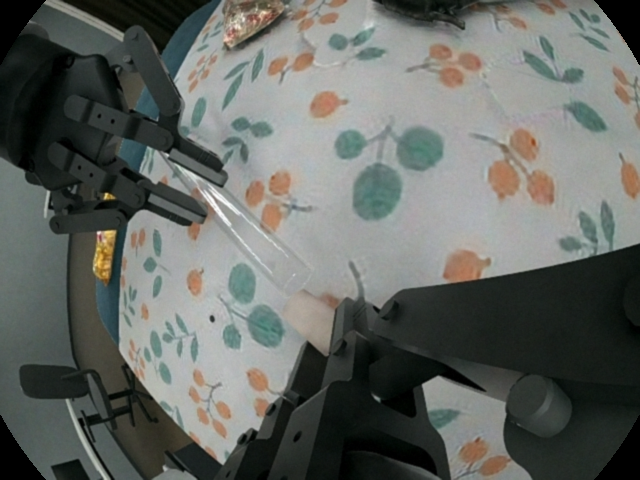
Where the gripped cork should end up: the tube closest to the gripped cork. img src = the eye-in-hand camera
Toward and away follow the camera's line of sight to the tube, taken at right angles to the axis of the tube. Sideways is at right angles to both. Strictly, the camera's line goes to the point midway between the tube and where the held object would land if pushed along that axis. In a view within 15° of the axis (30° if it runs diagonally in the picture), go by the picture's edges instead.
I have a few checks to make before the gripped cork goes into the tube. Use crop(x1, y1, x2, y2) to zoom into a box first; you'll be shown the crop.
crop(240, 250, 370, 380)
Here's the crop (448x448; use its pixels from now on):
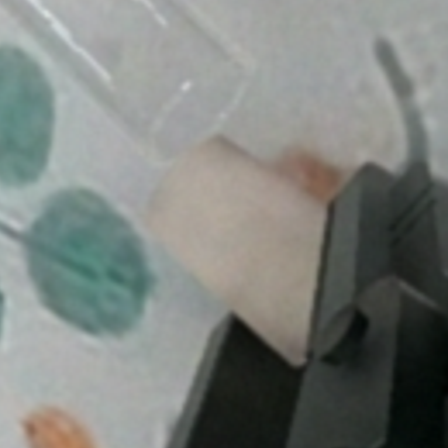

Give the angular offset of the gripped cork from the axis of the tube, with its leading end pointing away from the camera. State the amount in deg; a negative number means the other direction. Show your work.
If it were straight, the gripped cork would be seen about 73° from end-on
It's seen about 73° from end-on
Its rear end leans 73 - 73 = 0°
Final answer: 0

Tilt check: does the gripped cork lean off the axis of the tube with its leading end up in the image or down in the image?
down
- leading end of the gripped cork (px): (183, 181)
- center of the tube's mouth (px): (202, 112)
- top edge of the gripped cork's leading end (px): (221, 134)
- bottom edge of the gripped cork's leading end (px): (144, 227)
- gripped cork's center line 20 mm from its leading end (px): (302, 275)
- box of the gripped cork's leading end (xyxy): [141, 132, 223, 228]
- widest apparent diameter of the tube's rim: 129 px
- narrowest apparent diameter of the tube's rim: 44 px
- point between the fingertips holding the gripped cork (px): (350, 314)
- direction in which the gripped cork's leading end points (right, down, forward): [-0.77, -0.53, 0.36]
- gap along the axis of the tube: 4.6 mm
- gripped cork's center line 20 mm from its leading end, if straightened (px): (292, 286)
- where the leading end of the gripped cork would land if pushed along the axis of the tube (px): (159, 157)
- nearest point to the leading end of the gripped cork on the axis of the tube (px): (226, 134)
